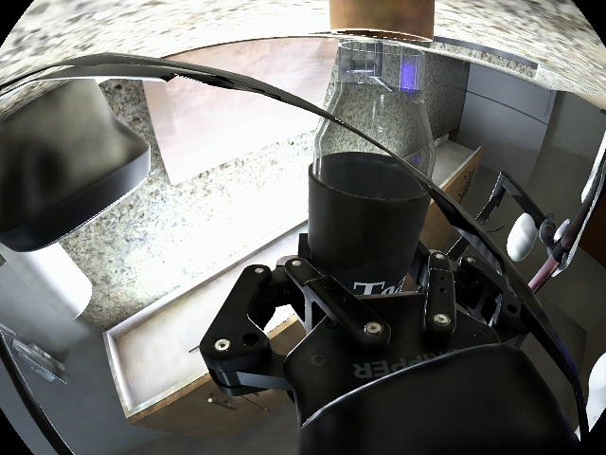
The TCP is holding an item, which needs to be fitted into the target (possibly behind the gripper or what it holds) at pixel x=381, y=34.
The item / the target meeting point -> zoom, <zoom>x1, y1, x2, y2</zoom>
<zoom>210, 0, 540, 330</zoom>
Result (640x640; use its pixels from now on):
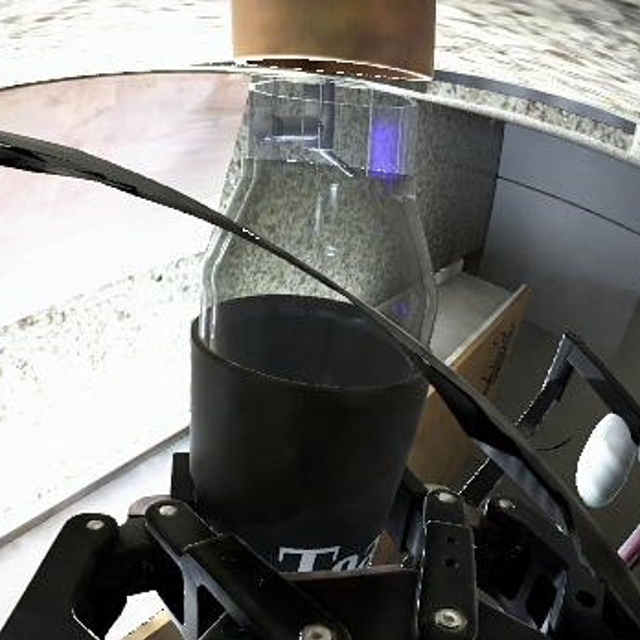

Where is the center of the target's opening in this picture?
(333, 66)

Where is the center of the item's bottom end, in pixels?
(332, 93)

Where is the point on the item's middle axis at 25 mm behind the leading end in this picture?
(327, 191)

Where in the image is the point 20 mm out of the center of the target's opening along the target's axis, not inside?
(331, 144)

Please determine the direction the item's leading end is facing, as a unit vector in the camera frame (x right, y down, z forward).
[-0.01, -0.82, -0.58]

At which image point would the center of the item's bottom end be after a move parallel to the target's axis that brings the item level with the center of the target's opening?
(332, 67)

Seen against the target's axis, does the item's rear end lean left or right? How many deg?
0 degrees

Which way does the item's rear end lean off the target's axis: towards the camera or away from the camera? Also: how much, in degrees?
7 degrees towards

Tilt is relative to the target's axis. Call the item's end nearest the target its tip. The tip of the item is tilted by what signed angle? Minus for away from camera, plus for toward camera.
-7°

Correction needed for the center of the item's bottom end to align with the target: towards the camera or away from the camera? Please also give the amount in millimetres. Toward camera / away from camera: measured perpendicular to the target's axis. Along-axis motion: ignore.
Can't tell exactly from this view: probably between 25 mm towards and 5 mm away. A closer look or another angle would help.

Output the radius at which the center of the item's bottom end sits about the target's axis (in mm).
0
